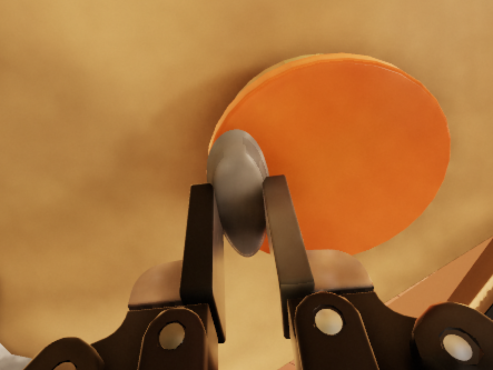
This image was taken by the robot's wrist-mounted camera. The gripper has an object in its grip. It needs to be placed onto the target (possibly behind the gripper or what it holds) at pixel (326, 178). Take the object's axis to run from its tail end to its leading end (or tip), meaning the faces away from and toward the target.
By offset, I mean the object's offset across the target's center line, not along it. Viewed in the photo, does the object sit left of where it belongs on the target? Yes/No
Yes

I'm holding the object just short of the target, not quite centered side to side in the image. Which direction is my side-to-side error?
Leftward.
